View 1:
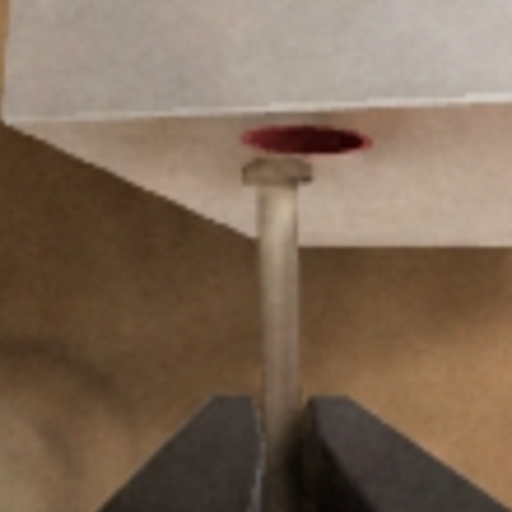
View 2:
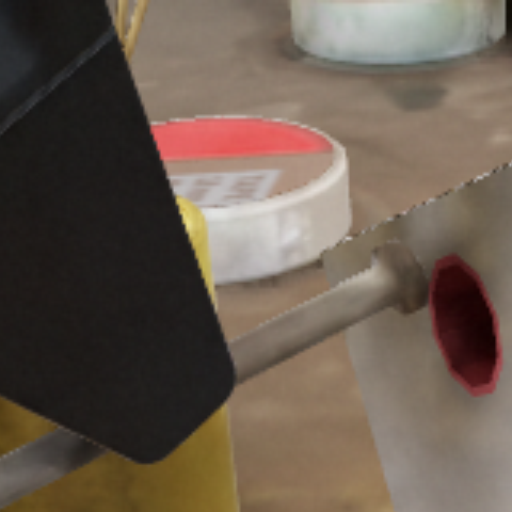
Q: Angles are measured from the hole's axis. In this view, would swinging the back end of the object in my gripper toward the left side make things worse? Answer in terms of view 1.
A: No
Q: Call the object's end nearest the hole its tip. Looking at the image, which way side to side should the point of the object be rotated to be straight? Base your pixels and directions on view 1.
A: Right
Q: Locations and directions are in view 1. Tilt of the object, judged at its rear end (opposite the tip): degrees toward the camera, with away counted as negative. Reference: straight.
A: -11°
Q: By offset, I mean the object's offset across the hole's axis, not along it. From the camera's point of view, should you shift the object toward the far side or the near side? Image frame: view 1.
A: The far side
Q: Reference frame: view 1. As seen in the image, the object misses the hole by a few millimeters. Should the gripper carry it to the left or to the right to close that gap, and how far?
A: To the right, 2.6 mm
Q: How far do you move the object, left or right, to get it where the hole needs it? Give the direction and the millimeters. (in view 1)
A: 2.6 mm right
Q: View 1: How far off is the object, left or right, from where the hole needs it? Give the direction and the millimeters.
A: 2.6 mm left
